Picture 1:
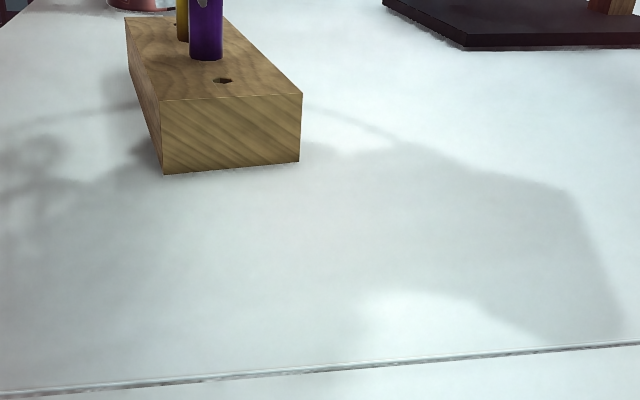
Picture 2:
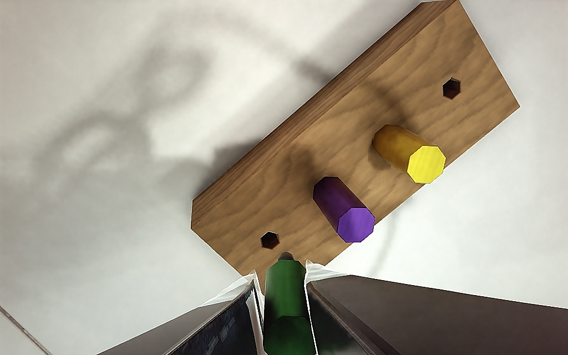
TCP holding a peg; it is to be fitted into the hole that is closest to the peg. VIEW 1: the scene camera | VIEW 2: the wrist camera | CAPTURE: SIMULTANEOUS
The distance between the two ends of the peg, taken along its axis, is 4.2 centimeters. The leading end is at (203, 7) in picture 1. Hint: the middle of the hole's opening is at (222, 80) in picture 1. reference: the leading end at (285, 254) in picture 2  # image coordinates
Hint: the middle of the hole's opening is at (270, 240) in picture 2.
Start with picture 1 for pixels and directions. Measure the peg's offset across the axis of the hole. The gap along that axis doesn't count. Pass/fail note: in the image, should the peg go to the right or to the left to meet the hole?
To the right

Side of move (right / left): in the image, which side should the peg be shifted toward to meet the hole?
Right

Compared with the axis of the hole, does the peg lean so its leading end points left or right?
Right

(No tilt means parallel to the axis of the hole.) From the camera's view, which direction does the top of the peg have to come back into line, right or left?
Right

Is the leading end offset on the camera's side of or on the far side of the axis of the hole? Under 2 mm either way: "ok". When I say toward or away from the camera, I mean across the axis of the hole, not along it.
Far side
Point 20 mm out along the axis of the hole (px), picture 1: (221, 16)
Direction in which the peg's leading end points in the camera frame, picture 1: [0.08, 0.82, 0.56]
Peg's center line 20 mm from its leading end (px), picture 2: (287, 287)
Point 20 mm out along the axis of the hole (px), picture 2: (279, 272)
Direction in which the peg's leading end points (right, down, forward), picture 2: [-0.02, -0.23, 0.97]
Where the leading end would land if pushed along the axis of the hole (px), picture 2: (274, 222)
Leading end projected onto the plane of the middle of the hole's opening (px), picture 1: (205, 75)

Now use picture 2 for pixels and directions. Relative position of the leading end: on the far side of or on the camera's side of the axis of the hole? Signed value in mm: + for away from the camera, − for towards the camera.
-6

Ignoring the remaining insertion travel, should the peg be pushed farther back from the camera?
Yes.
